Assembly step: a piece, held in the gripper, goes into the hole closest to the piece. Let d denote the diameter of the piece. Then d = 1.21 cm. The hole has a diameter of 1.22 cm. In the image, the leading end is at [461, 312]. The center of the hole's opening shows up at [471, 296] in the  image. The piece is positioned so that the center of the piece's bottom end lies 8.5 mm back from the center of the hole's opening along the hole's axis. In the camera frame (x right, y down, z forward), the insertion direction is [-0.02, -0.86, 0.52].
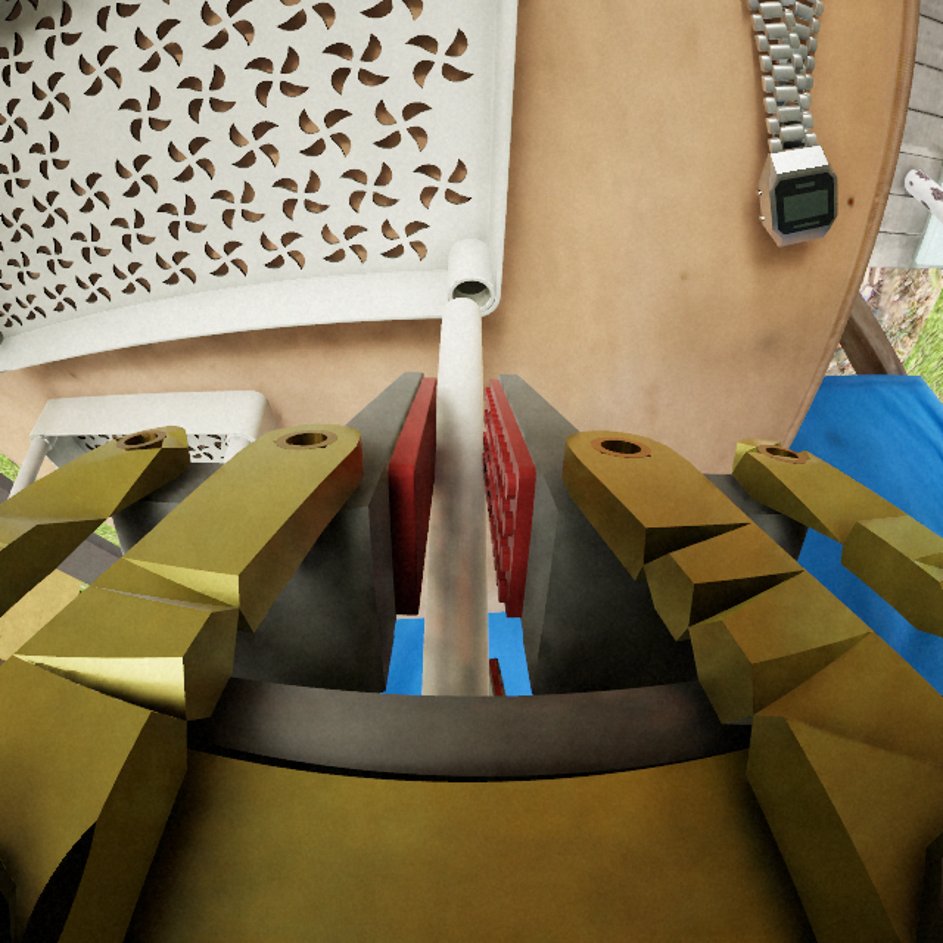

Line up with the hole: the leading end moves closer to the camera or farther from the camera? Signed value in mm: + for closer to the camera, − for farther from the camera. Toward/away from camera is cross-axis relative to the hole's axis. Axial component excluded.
0.2

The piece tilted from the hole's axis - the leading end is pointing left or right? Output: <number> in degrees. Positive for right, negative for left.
1.0

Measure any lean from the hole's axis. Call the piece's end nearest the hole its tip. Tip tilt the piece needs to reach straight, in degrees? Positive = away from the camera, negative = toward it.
-4.8°
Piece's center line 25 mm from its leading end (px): [460, 363]
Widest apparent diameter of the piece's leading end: 38 px
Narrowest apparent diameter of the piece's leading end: 31 px
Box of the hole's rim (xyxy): [452, 281, 490, 310]
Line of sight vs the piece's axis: 35.0°
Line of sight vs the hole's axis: 37.8°
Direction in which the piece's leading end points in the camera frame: [0.00, -0.81, 0.59]
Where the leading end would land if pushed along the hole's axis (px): [461, 296]
